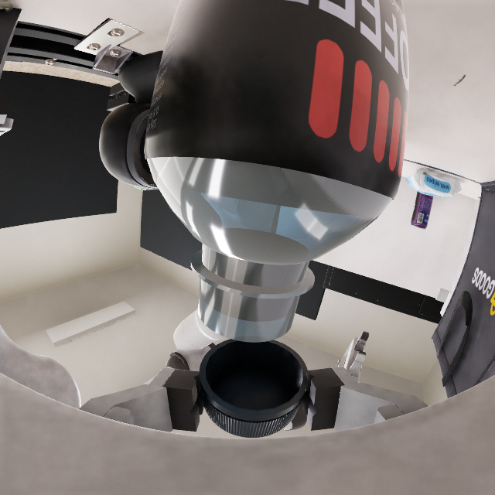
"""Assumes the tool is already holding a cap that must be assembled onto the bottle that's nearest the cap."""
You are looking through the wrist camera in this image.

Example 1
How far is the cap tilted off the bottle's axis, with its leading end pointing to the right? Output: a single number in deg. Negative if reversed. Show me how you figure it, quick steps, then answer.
Leading end at [254, 370]
10 mm back along its center line: [252, 386]
If it were straight, that would be at [250, 387]
The difference has a component of 2.0 px to the right
At about 2.63 px/mm, that's 2.0 / 2.63 = 0.8 mm
Its tail end leans asin(0.8 / 10) = 5° that way, so its leading end points to the left
Answer: -5

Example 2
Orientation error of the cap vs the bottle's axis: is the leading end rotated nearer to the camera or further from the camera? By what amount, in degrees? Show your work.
Leading end at [254, 370]
10 mm back along its center line: [252, 386]
If it were straight, that would be at [250, 387]
The difference has a component of 1.2 px further from the camera
At about 1.88 px/mm, that's 1.2 / 1.88 = 0.6 mm
Its tail end leans asin(0.6 / 10) = 3° that way, so its leading end points nearer to the camera
Answer: 3 deg nearer

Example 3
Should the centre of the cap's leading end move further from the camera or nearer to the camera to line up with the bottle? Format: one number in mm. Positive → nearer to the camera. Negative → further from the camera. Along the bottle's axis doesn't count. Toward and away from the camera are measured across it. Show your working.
Leading end at [254, 370], bottle at [245, 312]
Gap along the axis ≈ 19.2 mm
Pushed straight on, it lands at [264, 328]
Its miss has a component of 12.1 px nearer to the camera
Scale that way ≈ 1.64 px/mm
Offset = 12.1 / 1.64 = 7.4 mm
Answer: -7.4
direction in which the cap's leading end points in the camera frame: [0.06, -0.94, -0.33]
